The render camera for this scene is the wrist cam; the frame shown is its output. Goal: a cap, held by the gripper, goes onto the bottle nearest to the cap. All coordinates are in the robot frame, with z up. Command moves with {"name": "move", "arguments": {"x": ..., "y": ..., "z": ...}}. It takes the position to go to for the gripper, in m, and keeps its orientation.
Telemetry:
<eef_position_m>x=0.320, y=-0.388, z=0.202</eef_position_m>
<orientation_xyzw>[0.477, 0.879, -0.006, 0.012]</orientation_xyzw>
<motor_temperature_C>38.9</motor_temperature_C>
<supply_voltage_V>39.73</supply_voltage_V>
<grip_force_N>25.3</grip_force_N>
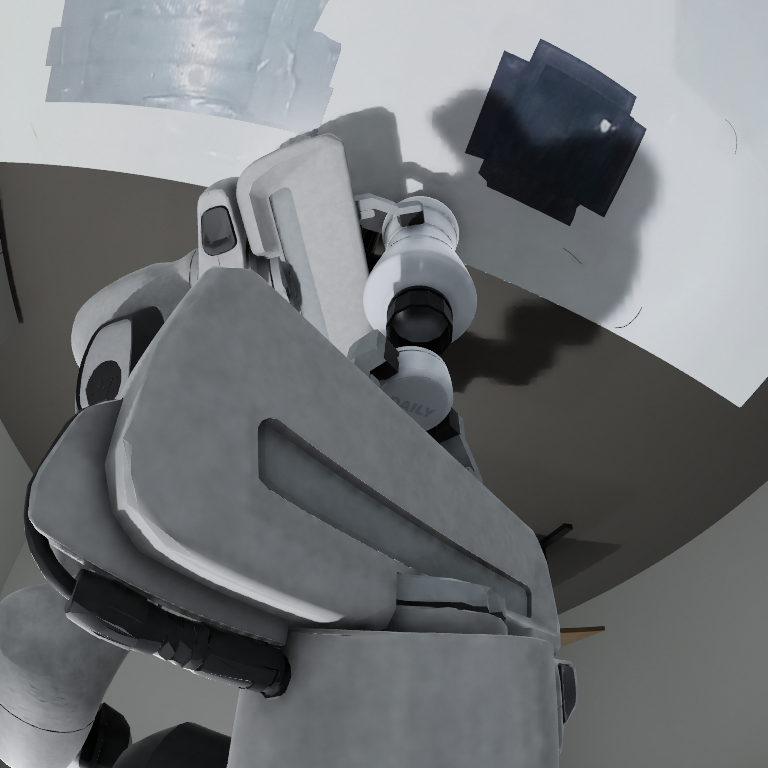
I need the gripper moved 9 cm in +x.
{"name": "move", "arguments": {"x": 0.410, "y": -0.388, "z": 0.202}}
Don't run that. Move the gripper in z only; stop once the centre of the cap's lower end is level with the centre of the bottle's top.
{"name": "move", "arguments": {"x": 0.320, "y": -0.388, "z": 0.181}}
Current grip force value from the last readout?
25.3 N
